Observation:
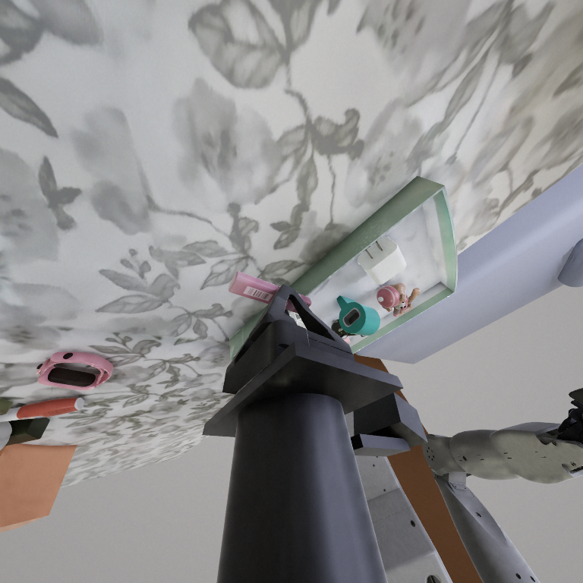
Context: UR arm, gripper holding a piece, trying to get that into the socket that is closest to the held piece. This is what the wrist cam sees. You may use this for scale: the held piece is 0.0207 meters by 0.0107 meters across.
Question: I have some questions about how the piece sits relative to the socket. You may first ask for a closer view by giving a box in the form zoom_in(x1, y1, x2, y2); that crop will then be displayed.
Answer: zoom_in(200, 220, 400, 420)
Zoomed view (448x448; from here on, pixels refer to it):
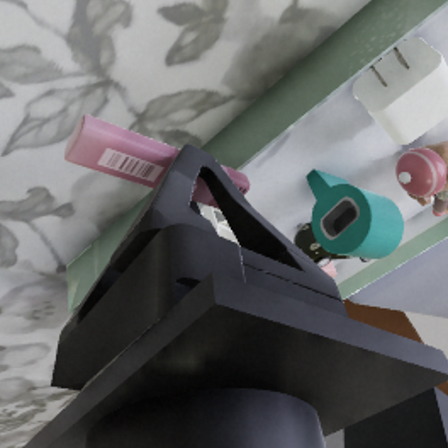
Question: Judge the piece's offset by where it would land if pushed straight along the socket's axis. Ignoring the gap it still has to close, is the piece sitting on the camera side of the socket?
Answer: Yes
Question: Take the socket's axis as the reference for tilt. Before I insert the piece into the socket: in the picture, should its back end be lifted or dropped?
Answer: Dropped
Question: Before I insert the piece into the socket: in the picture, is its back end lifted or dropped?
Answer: Lifted
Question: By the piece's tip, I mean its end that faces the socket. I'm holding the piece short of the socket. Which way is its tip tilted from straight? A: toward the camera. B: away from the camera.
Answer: A
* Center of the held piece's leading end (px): x=238, y=193
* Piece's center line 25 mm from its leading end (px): x=194, y=178
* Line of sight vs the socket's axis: 36°
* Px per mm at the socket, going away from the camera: 1.5
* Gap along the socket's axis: 82 mm
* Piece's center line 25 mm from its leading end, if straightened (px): x=195, y=183
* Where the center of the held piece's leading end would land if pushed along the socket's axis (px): x=343, y=218
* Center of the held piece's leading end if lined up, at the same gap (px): x=234, y=193
